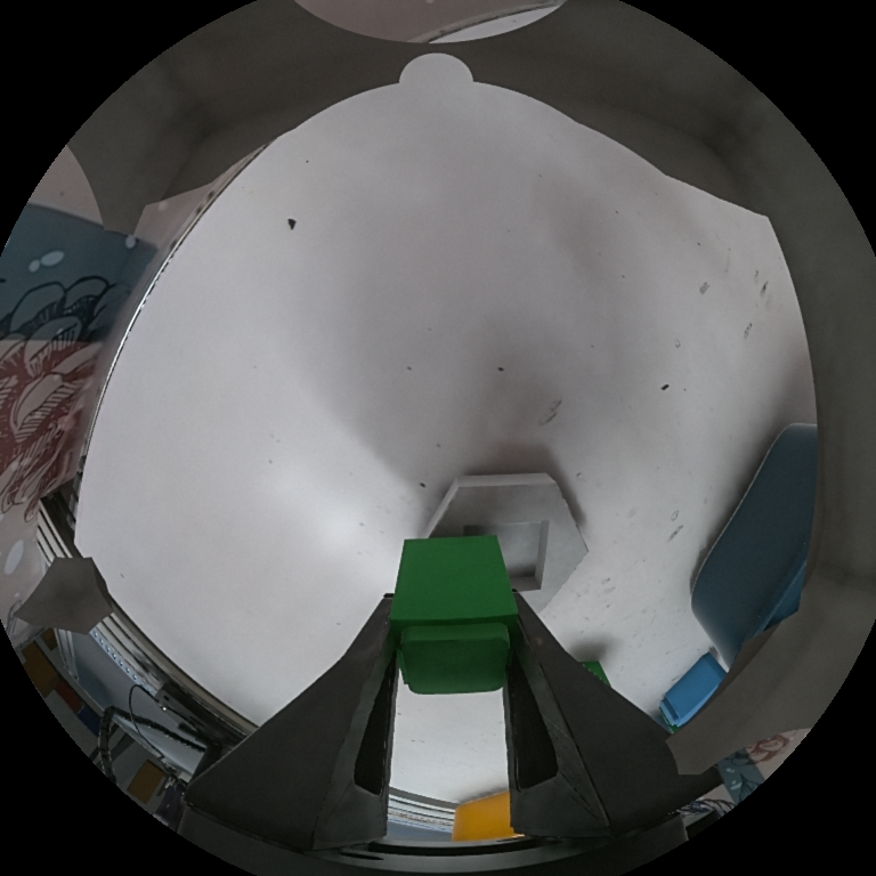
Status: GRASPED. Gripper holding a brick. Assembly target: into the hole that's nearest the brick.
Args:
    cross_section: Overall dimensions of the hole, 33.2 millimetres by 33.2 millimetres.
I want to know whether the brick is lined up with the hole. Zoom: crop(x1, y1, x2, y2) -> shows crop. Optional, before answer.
crop(280, 480, 610, 810)
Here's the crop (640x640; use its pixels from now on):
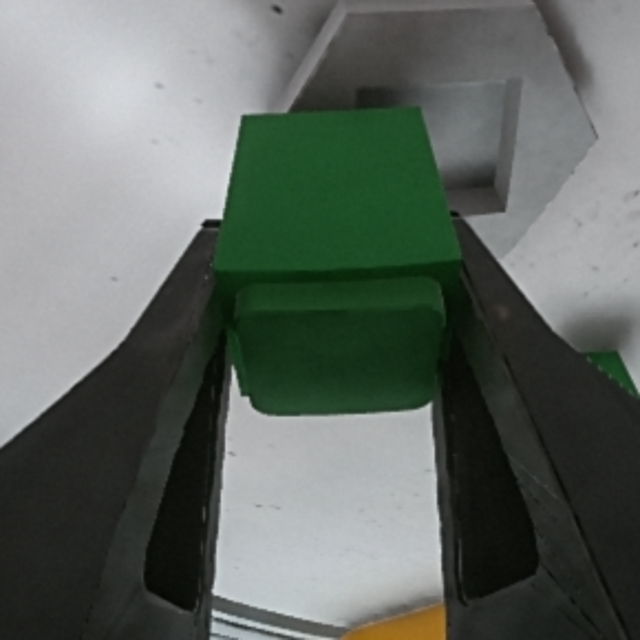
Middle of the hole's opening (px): [436, 155]
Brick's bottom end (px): [334, 180]
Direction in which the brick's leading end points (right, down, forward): [0.01, -0.26, 0.97]
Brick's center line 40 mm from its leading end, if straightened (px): [342, 339]
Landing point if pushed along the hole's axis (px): [332, 155]

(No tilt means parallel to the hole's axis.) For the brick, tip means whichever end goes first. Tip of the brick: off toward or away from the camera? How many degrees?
Toward, 4°

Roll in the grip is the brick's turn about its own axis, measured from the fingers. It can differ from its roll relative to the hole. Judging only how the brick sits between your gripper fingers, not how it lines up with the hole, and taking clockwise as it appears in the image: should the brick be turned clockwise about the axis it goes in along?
Yes

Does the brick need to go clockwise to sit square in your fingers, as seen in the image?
Yes

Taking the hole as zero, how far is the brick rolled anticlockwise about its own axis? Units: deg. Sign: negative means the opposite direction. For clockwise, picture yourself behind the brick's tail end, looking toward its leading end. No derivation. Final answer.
1

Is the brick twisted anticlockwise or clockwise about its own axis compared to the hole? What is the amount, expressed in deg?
Anticlockwise, 1 degree

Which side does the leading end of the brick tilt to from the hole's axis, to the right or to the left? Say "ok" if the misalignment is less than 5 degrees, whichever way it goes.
ok

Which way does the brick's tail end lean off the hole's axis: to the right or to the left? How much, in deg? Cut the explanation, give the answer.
Left, 1 degree

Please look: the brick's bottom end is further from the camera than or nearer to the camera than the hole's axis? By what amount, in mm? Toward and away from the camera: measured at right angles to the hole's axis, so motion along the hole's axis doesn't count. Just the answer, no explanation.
Nearer, 5.2 mm
